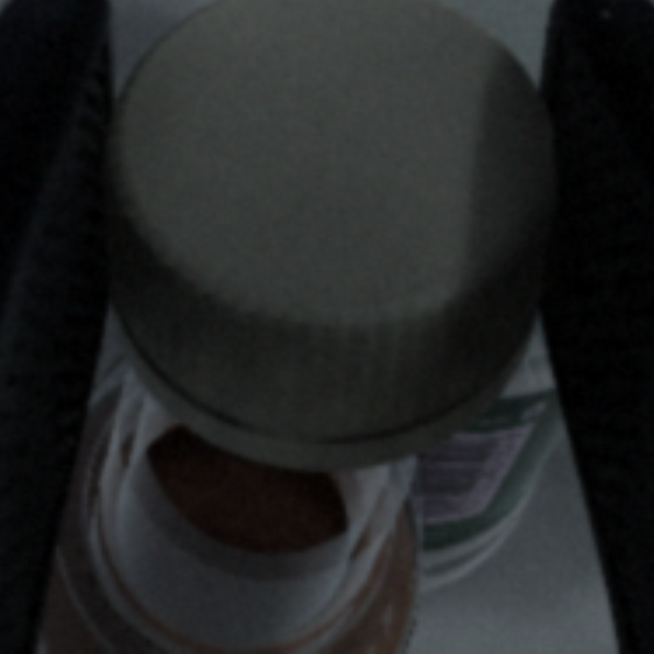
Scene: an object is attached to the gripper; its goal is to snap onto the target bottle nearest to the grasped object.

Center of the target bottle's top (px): (269, 423)
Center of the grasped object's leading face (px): (325, 269)
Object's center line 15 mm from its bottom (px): (332, 134)
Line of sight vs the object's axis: 36°
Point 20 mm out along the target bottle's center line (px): (314, 299)
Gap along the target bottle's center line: 23.9 mm
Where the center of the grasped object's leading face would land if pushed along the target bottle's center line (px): (271, 420)
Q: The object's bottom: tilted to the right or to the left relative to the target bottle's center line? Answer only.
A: Right
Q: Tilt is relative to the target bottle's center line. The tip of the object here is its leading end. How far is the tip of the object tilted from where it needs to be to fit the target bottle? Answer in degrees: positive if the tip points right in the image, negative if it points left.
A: +10°
